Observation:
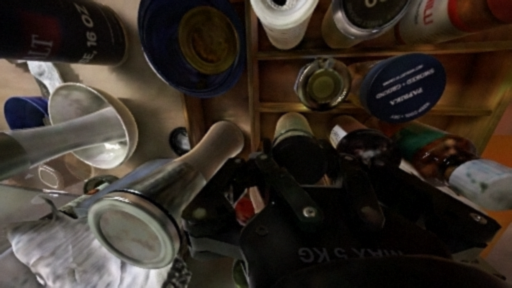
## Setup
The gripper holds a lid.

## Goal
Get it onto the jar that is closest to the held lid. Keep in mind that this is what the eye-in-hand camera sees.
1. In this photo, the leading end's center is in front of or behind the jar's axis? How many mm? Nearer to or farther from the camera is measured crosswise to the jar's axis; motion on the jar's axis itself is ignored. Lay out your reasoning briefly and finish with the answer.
Leading end at [296, 159], jar at [295, 155]
Gap along the axis ≈ 8.1 mm
Pushed straight on, it lands at [295, 156]
Its miss has a component of 0.4 px away from the viewer
Scale that way ≈ 0.94 px/mm
Offset = 0.4 / 0.94 = 0.4 mm
Answer: 0.4 mm behind
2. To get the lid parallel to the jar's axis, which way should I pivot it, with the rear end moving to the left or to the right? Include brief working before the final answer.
Leading end at [296, 159]
10 mm back along its center line: [298, 166]
If it were straight, that would be at [296, 165]
The difference has a component of 1.6 px to the right
At about 1.19 px/mm, that's 1.6 / 1.19 = 1.3 mm
Its rear end leans asin(1.3 / 10) = 7° that way, so its leading end points to the left
Answer: left
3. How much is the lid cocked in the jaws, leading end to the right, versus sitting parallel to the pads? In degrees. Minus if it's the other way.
0
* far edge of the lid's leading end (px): [297, 181]
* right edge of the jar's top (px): [319, 153]
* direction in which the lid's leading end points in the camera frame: [0.01, -0.46, 0.89]
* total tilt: 11°
